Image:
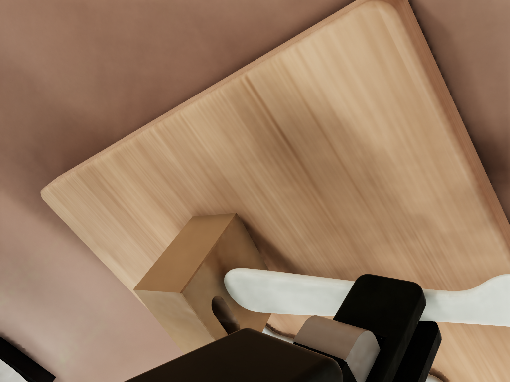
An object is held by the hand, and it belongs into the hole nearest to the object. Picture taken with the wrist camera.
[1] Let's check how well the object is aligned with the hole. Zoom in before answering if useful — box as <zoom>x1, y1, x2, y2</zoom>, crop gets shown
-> <zoom>160, 162, 380, 382</zoom>
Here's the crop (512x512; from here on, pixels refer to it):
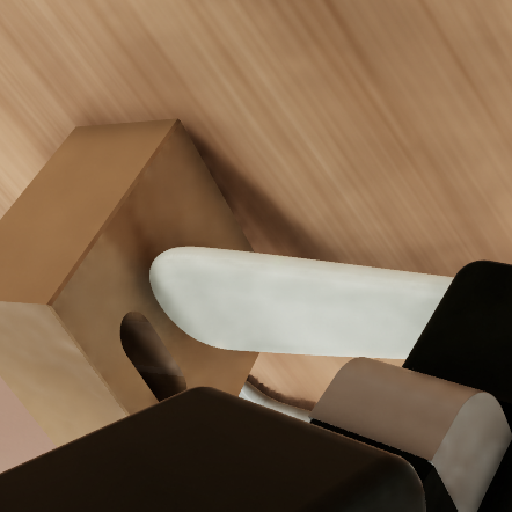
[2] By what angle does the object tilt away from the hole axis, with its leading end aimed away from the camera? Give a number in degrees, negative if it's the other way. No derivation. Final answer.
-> 1
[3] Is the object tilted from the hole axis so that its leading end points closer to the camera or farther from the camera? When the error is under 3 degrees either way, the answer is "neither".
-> neither
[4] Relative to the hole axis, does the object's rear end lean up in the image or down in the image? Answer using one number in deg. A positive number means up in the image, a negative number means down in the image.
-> -1
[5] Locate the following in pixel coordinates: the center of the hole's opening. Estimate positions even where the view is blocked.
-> (154, 363)
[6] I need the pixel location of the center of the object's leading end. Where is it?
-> (160, 295)
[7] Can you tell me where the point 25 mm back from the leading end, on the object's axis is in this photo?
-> (271, 304)
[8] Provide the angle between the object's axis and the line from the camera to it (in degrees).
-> 49
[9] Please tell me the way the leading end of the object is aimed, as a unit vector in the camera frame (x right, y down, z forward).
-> [-0.79, 0.08, 0.60]
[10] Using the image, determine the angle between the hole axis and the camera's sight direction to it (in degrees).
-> 51
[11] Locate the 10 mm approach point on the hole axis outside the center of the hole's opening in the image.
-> (198, 367)
